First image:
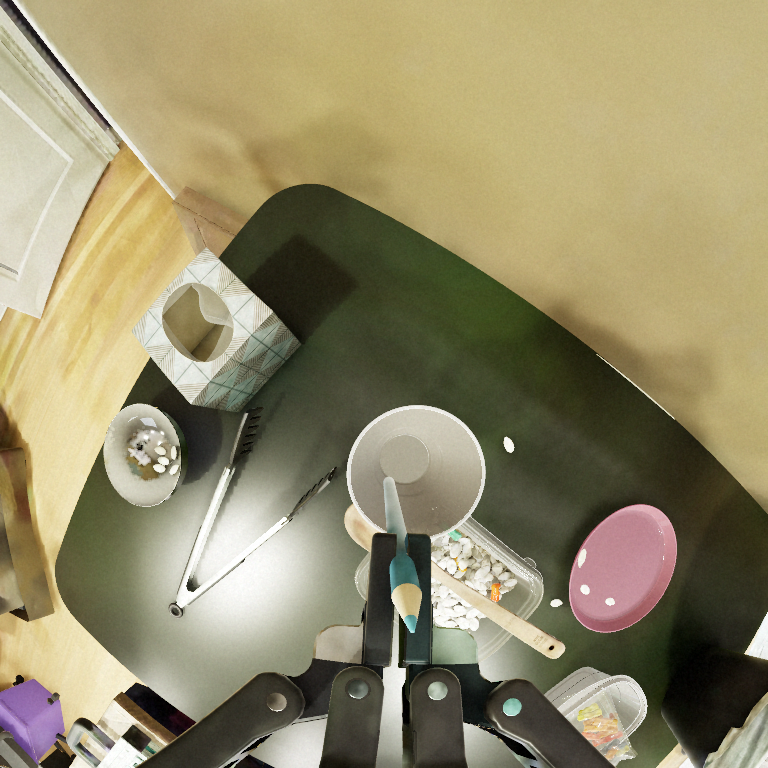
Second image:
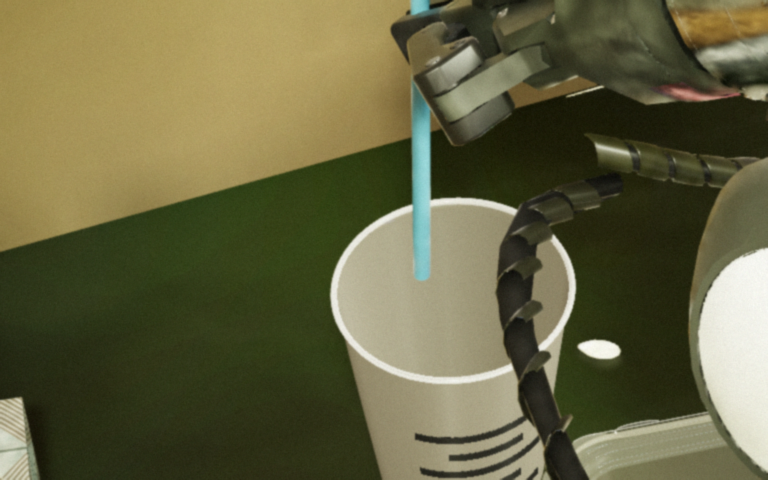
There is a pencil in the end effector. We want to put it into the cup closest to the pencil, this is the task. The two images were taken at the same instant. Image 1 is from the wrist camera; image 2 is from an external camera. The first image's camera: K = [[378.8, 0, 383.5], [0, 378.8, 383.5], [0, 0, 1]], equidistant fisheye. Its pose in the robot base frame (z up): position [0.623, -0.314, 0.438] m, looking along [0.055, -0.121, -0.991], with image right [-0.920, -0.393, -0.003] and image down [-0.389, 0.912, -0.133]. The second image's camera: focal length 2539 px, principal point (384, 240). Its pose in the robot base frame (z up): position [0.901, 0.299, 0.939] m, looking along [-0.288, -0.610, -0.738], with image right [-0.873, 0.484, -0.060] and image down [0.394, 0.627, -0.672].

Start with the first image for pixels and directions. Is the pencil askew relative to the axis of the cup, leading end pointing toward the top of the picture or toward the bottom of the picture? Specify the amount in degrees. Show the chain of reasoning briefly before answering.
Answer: Leading end at (388, 481)
50 mm back along its center line: (391, 498)
If it were straight, that would be at (389, 494)
The difference has a component of 4.3 px toward the bottom of the picture
At about 1.96 px/mm, that's 4.3 / 1.96 = 2.2 mm
Its tail end leans asin(2.2 / 50) = 3° that way, so its leading end points toward the top of the picture
Answer: 3 degrees up
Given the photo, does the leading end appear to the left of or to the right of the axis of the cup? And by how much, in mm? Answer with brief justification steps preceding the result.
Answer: Leading end at (388, 481), cup at (417, 474)
Gap along the axis ≈ 26.2 mm
Pushed straight in, it lands at (388, 477)
Its miss has a component of 28.9 px to the left
Scale that way ≈ 1.43 px/mm
Offset = 28.9 / 1.43 = 20.2 mm
Answer: 20.2 mm left
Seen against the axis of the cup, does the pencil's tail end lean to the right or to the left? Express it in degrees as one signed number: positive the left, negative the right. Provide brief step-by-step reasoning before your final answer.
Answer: Leading end at (388, 481)
50 mm back along its center line: (391, 498)
If it were straight, that would be at (389, 494)
The difference has a component of 1.6 px to the right
At about 2.01 px/mm, that's 1.6 / 2.01 = 0.8 mm
Its tail end leans asin(0.8 / 50) = 1° that way, so its leading end points to the left
Answer: -1
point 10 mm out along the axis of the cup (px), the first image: (418, 476)
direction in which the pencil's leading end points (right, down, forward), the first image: [-0.01, 0.09, 1.00]
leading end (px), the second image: (421, 275)
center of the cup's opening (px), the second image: (452, 286)
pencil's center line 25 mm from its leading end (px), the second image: (421, 232)
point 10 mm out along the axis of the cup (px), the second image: (451, 269)
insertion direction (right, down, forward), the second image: [0.06, 0.67, 0.74]
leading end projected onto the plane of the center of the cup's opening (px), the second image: (425, 319)
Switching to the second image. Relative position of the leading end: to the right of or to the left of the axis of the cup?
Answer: left
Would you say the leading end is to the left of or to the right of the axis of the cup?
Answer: left
